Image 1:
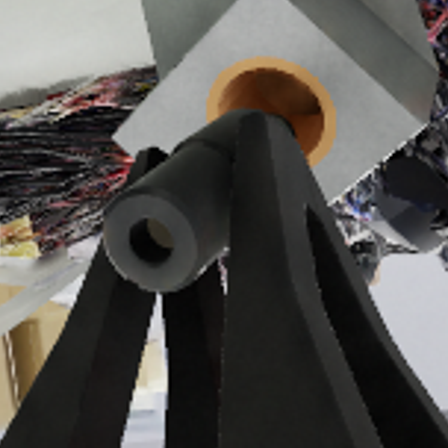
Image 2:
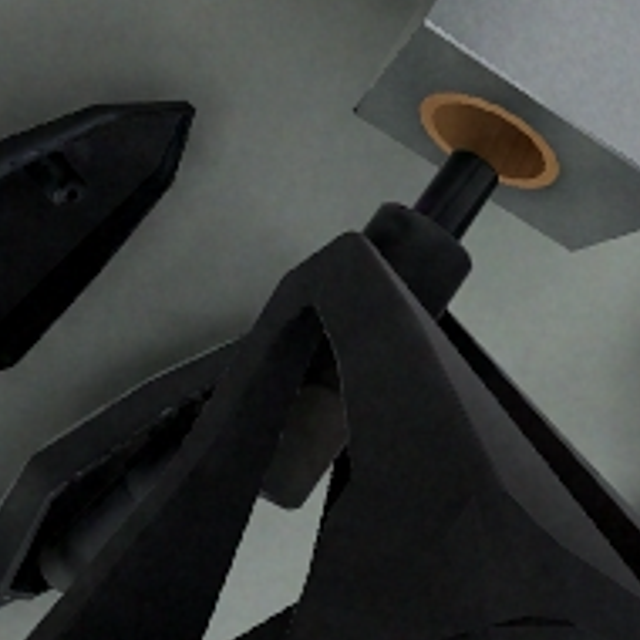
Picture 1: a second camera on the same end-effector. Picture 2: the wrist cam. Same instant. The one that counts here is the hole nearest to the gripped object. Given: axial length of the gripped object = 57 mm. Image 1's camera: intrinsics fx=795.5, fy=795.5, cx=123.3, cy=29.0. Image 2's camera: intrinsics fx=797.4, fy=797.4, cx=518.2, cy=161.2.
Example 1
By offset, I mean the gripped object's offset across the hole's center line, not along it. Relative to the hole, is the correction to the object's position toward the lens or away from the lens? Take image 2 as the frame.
Away from the lens
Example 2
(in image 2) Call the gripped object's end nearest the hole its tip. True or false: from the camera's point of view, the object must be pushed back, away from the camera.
True
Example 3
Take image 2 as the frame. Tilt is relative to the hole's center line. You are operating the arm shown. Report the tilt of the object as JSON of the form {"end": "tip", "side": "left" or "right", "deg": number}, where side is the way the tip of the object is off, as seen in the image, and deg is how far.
{"end": "tip", "side": "right", "deg": 7}
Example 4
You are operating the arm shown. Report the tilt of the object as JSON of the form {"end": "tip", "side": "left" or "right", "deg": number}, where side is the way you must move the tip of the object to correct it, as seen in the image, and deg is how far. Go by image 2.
{"end": "tip", "side": "left", "deg": 7}
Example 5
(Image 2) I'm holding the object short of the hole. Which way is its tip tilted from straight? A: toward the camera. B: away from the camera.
A
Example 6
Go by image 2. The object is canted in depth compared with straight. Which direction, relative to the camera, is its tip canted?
Toward the camera
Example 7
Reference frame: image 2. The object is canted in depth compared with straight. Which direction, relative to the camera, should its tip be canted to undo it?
Away from the camera
